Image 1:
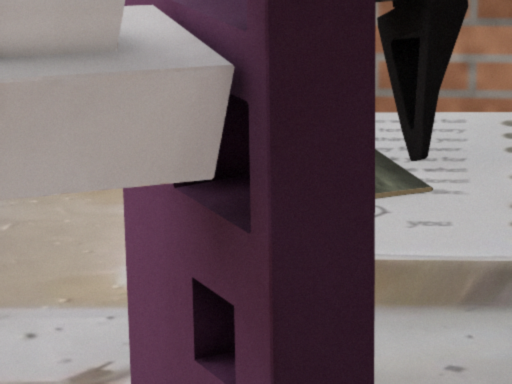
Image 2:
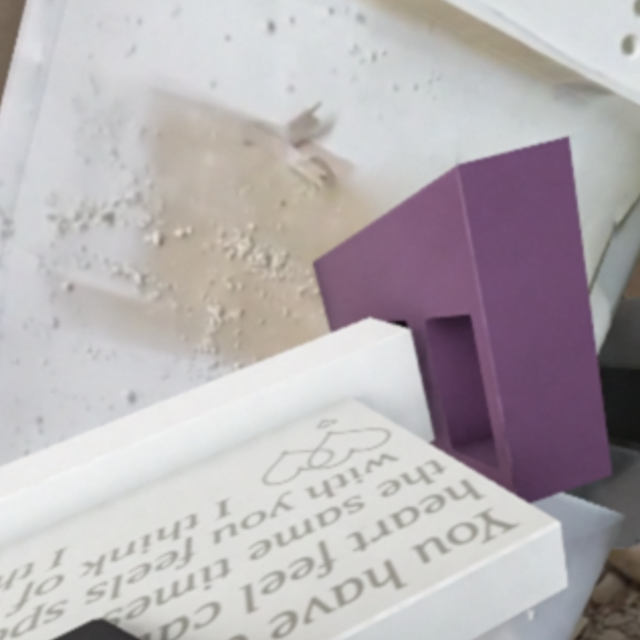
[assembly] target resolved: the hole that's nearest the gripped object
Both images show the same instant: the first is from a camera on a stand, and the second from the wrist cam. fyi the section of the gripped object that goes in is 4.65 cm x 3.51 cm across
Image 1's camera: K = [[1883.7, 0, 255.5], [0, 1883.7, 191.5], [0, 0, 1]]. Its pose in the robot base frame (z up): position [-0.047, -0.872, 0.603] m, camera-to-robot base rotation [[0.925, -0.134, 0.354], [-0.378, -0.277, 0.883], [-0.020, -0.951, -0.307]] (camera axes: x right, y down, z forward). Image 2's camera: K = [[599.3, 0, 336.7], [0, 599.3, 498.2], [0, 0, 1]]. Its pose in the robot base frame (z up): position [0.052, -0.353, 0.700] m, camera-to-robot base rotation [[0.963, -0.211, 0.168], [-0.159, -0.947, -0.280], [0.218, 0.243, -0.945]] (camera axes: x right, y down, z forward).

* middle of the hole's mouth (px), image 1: [209, 146]
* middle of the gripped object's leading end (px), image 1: [183, 90]
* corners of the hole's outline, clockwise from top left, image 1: [169, 63], [248, 102], [250, 234], [173, 187]
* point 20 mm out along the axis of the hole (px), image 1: [146, 157]
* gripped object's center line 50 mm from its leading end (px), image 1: [27, 101]
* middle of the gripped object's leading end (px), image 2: [403, 377]
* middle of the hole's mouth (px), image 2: [404, 379]
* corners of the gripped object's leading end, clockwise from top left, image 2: [370, 316], [411, 328], [436, 440], [396, 417]
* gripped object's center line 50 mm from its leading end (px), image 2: [291, 425]
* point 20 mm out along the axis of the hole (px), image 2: [361, 392]
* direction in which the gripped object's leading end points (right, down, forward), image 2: [0.89, -0.42, 0.21]
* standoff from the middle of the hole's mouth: 5.8 mm
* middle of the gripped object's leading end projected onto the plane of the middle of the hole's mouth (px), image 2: [416, 373]
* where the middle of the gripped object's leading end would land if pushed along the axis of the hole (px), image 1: [202, 87]

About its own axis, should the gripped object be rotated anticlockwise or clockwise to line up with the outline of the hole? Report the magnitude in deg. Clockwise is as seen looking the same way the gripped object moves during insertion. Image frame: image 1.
anticlockwise, 11°

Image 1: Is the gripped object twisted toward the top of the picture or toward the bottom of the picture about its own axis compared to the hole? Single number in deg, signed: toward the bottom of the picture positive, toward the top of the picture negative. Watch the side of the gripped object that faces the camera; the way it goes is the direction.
11

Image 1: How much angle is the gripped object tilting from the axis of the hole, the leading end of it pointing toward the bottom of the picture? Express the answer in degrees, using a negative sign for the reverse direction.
4

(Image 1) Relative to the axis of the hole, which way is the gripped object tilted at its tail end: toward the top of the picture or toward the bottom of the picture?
up

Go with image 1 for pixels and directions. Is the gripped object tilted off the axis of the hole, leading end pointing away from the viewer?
yes

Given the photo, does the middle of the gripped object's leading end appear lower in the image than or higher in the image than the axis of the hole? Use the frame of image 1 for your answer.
higher
